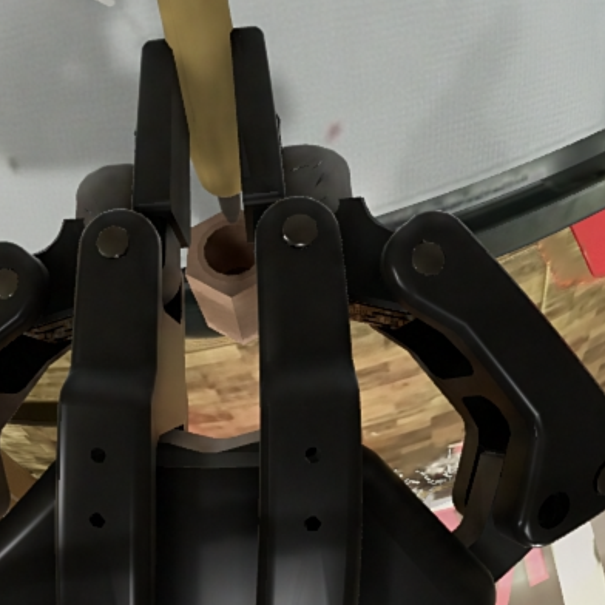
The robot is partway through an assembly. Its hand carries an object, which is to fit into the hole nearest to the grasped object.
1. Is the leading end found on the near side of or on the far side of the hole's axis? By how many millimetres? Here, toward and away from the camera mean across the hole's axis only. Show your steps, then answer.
Leading end at (232, 218), hole at (232, 249)
Gap along the axis ≈ 3.6 mm
Pushed straight in, it lands at (233, 224)
Its miss has a component of 23.9 px to the far side
Scale that way ≈ 2.95 px/mm
Offset = 23.9 / 2.95 = 8.1 mm
Answer: far side, 8.1 mm
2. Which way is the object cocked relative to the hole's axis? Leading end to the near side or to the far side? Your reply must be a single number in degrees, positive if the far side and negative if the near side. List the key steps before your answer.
Leading end at (232, 218)
50 mm back along its center line: (209, 86)
If it were straight, that would be at (209, 99)
The difference has a component of 12.8 px to the far side
At about 3.24 px/mm, that's 12.8 / 3.24 = 4.0 mm
Its rear end leans asin(4.0 / 50) = 5° that way, so its leading end points to the near side
Answer: -5
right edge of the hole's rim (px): (260, 243)
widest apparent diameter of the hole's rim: 57 px
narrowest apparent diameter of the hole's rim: 50 px
